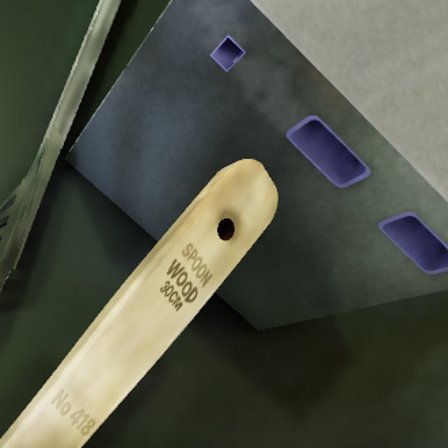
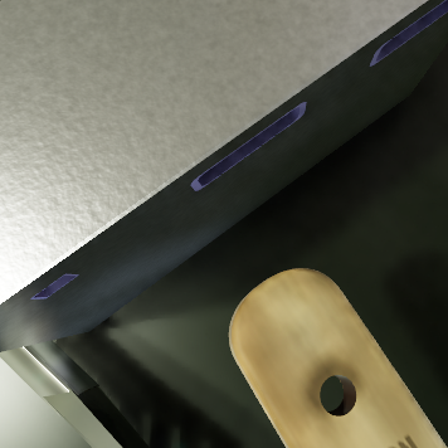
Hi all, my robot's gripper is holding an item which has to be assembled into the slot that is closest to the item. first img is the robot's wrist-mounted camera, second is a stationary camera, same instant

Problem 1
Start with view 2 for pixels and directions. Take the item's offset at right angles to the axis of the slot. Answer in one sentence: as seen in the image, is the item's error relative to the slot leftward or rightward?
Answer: Its error is leftward.
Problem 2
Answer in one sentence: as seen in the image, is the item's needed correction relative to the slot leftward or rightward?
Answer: Its needed correction is rightward.
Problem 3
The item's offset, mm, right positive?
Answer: -13 mm
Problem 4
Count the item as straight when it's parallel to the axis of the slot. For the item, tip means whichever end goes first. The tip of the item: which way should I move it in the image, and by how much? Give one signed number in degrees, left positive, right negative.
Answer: 3°
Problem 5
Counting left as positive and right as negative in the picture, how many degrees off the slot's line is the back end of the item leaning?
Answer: 3°
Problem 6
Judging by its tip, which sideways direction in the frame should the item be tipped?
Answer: Left
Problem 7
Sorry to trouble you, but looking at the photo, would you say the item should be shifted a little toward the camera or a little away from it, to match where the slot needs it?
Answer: away
